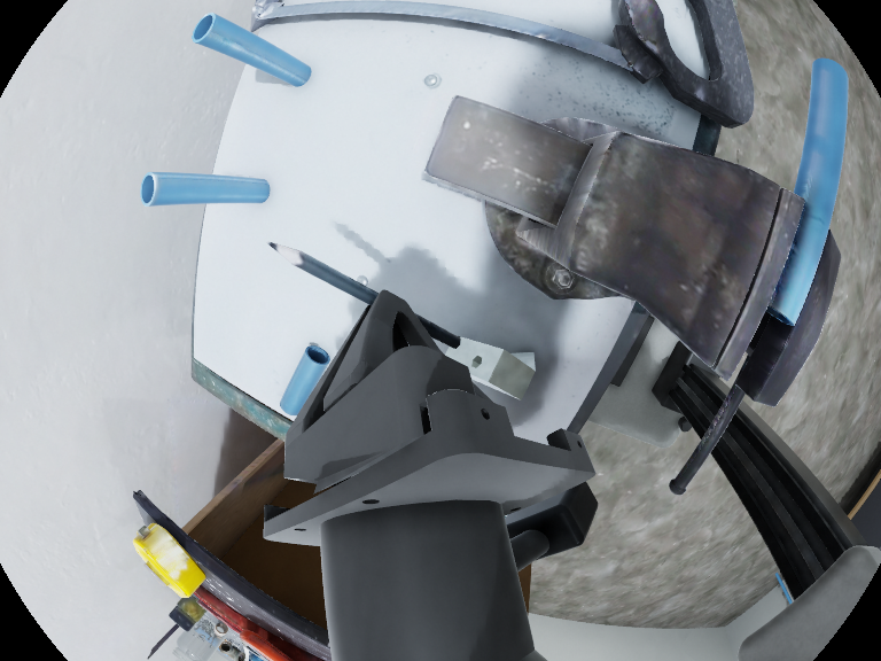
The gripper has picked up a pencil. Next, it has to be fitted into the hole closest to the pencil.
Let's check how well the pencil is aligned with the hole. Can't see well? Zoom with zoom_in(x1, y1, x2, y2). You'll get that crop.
zoom_in(400, 290, 520, 410)
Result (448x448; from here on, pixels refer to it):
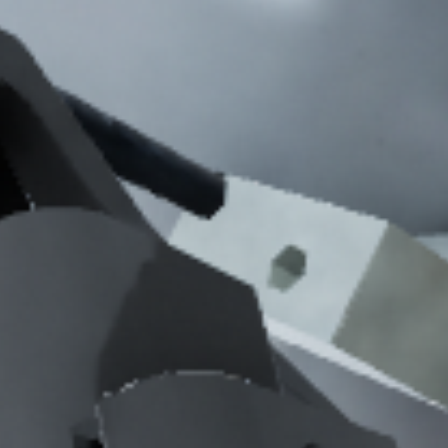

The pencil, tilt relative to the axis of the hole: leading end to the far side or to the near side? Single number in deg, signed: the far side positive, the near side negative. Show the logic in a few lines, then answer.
If it were straight, the pencil would be seen about 54° from end-on
It's seen about 50° from end-on
Its rear end leans 54 - 50 = 4° to the near side, so its leading end points to the far side
=> 4

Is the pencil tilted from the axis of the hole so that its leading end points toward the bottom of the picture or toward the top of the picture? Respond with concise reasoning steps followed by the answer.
Leading end at (210, 197)
20 mm back along its center line: (111, 145)
If it were straight, that would be at (111, 136)
The difference has a component of 7.4 px toward the bottom of the picture
At about 7.27 px/mm, that's 7.4 / 7.27 = 1.0 mm
Its rear end leans asin(1.0 / 20) = 3° that way, so its leading end points toward the top of the picture
=> Up
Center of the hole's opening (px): (287, 267)
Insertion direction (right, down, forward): [0.71, 0.44, 0.55]
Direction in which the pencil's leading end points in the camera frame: [0.71, 0.38, 0.59]

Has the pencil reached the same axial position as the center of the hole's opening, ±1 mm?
No
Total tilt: 4°
